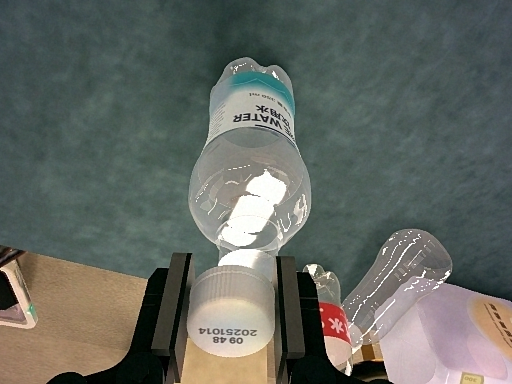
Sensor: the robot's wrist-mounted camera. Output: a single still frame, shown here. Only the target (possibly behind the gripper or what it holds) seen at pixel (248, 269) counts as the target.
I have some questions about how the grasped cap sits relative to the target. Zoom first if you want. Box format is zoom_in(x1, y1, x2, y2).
zoom_in(130, 170, 310, 350)
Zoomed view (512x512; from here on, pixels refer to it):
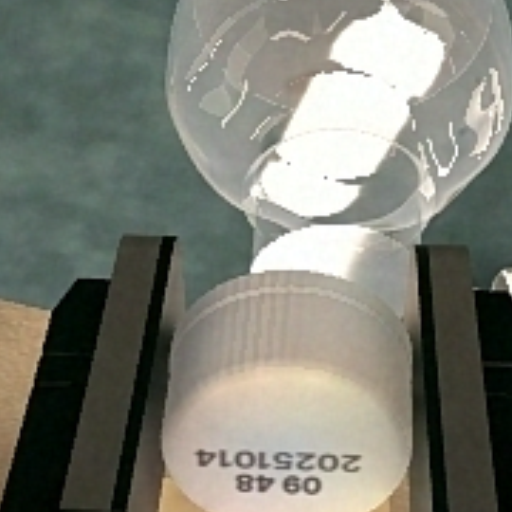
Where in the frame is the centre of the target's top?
[336, 282]
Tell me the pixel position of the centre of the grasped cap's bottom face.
[292, 360]
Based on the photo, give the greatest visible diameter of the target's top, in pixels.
173 px
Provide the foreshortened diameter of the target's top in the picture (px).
111 px
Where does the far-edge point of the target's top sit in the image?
[333, 335]
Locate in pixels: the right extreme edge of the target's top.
[423, 285]
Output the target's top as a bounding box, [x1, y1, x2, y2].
[249, 224, 422, 335]
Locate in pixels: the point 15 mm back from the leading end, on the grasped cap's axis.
[286, 457]
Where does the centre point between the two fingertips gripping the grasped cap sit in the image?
[293, 322]
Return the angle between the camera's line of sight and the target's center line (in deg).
51 degrees
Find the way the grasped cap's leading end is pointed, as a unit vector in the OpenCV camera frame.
[-0.01, -0.51, 0.86]
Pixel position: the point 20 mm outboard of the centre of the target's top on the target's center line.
[333, 404]
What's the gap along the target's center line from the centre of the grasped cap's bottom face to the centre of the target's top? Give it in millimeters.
19.1 mm
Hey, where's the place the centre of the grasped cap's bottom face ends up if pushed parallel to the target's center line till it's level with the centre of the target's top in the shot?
[299, 244]
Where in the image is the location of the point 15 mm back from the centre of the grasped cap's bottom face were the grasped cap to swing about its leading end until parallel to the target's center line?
[285, 469]
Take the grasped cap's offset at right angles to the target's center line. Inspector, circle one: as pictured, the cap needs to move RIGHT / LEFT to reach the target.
Right
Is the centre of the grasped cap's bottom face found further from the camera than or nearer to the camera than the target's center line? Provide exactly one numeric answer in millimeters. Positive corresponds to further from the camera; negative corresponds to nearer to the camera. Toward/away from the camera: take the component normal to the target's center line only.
-8.1
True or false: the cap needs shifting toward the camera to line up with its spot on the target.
False
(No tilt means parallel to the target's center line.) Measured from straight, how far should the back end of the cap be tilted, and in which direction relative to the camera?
9°, away from the camera
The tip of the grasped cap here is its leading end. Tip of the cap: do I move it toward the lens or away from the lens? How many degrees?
Toward the lens, 9°
